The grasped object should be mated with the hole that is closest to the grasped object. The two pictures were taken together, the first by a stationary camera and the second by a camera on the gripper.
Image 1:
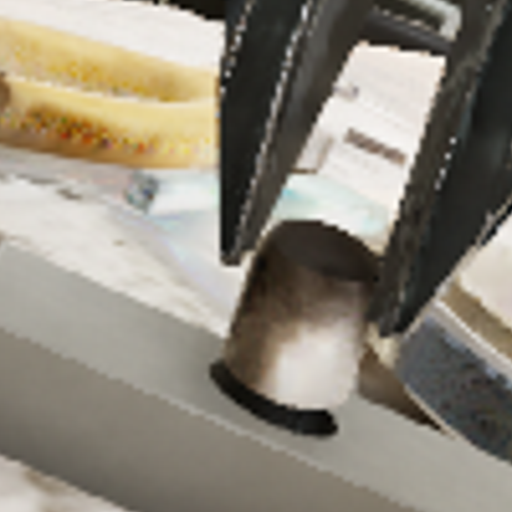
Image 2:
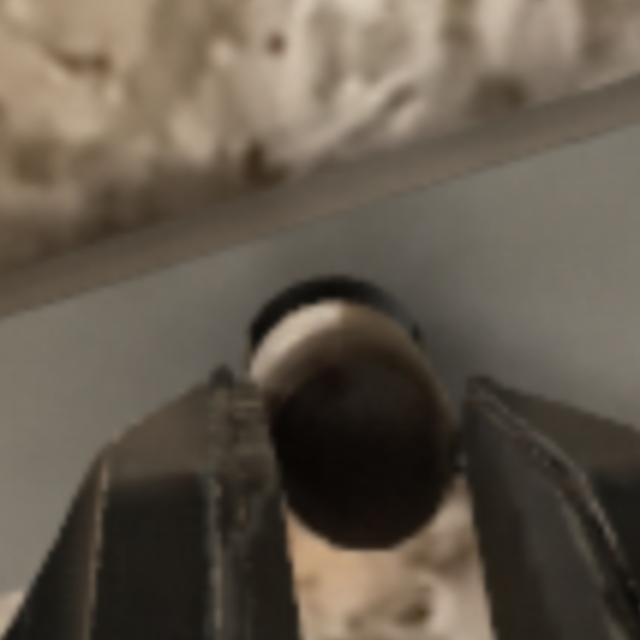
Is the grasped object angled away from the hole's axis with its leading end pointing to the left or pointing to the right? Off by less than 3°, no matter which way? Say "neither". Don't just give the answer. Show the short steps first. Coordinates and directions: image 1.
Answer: Leading end at (285, 368)
10 mm back along its center line: (310, 296)
If it were straight, that would be at (319, 295)
The difference has a component of 7.8 px to the left
At about 8.33 px/mm, that's 7.8 / 8.33 = 0.9 mm
Its back end leans asin(0.9 / 10) = 5° that way, so its leading end points to the right
So: right
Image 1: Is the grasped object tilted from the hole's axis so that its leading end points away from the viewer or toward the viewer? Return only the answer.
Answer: away
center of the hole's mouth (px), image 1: (273, 397)
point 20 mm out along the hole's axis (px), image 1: (341, 250)
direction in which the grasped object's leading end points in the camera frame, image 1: [-0.29, 0.93, 0.24]
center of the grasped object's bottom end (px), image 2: (339, 394)
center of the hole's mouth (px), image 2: (336, 369)
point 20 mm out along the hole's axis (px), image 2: (341, 479)
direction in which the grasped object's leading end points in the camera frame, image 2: [0.02, -0.14, 0.99]
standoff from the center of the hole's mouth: 3.6 mm
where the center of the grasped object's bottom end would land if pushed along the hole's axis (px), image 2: (338, 377)
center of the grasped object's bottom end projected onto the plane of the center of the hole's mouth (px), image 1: (273, 394)
